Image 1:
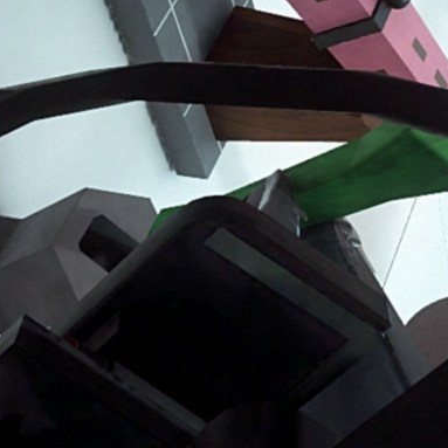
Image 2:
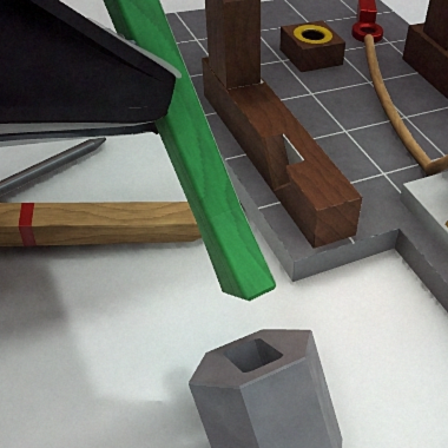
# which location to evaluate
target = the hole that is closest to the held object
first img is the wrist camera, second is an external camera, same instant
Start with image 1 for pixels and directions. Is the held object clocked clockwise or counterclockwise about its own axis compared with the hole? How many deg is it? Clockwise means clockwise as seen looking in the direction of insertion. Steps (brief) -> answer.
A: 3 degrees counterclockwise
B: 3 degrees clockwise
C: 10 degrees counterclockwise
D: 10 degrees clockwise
Across its leading end, its midline runs from [152, 221] to [211, 262]
Matched to the hole, that would run from [153, 220] to [210, 264]
So it's rolled about 3° counterclockwise
Answer: A

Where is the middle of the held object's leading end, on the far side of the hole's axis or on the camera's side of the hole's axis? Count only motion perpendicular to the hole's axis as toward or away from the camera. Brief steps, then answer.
Image 1: leading end at [182, 242], hole at [118, 253]
Image 2: leading end at [250, 291], hole at [252, 354]
Let g be the gap along the axis, d the offset away from image 1's camera, and s the offset downward in image 1
s ≈ 2.8 mm
In image 1 it looks 12.9 mm out along the axis: 0.54 g + 0.84 d - 0.01 s = 12.9
In image 2 it looks 13.2 mm out along the axis: 0.93 g - 0.13 d - 0.34 s = 13.2
Solving: g = 15.9 mm, d = 5.1 mm
Answer: Far side

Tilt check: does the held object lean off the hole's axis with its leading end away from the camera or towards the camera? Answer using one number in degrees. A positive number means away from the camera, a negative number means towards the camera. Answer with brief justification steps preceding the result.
If it were straight, the held object would be seen about 36° from end-on
It's seen about 31° from end-on
Its back end leans 36 - 31 = 5° towards the camera, so its leading end points away from the camera
Answer: +5

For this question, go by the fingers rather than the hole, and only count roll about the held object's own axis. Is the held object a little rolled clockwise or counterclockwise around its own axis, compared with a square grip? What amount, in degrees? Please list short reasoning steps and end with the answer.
Across its leading end, its midline runs from [152, 221] to [211, 262]
Square in the fingers, that would run from [152, 221] to [211, 263]
So it's rolled about 1° counterclockwise
Answer: Counterclockwise, 1 degree

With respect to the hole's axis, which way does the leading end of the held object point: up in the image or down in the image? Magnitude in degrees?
0 degrees

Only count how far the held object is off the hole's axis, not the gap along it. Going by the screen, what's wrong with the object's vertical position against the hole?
It's low

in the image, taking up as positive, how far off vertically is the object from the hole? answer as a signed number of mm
-2.8 mm

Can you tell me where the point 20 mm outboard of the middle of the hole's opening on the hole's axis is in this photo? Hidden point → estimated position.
[169, 233]

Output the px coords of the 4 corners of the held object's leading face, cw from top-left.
[160, 206], [219, 246], [203, 278], [143, 238]

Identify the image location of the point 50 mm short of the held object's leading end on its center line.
[320, 190]

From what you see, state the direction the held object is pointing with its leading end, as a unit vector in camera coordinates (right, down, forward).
[-0.58, 0.27, 0.77]

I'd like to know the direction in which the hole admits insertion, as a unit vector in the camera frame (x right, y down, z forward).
[-0.64, 0.29, 0.71]

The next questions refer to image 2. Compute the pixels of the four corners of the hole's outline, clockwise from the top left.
[221, 353], [258, 337], [285, 356], [244, 374]

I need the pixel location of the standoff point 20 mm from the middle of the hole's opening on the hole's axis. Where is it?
[226, 275]

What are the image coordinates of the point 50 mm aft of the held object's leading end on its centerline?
[156, 63]

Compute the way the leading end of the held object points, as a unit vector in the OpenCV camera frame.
[0.33, 0.90, 0.28]

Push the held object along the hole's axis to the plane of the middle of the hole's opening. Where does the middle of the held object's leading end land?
[270, 356]

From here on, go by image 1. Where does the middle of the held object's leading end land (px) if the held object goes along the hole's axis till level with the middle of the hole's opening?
[141, 258]
